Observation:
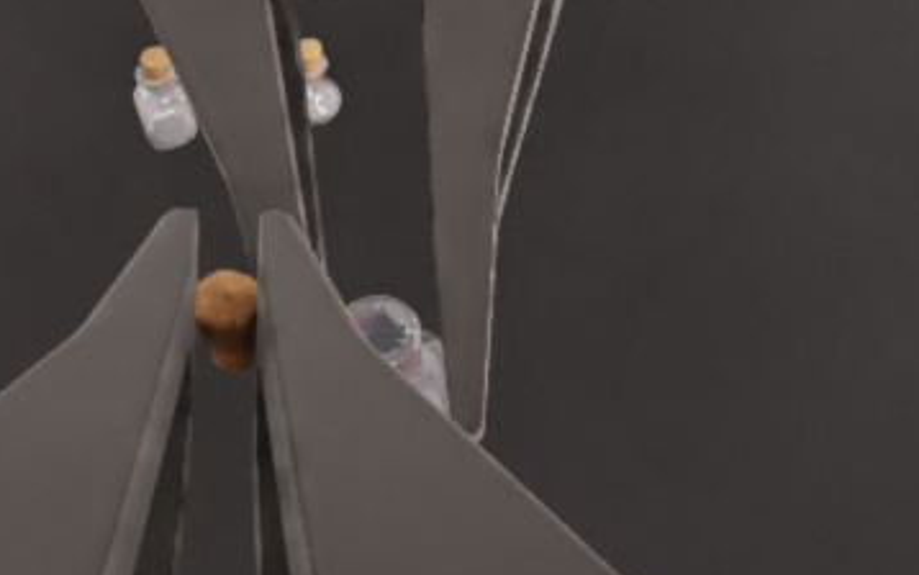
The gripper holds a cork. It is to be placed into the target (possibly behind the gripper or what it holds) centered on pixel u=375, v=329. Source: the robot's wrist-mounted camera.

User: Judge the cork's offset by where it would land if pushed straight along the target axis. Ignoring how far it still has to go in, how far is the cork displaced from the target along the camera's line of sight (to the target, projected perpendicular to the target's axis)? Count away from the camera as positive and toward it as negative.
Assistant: -7.7 mm
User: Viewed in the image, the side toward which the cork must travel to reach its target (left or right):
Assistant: Right
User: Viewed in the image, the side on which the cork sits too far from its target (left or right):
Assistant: Left
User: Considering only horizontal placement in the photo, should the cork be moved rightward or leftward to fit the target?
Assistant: It should be moved rightward.
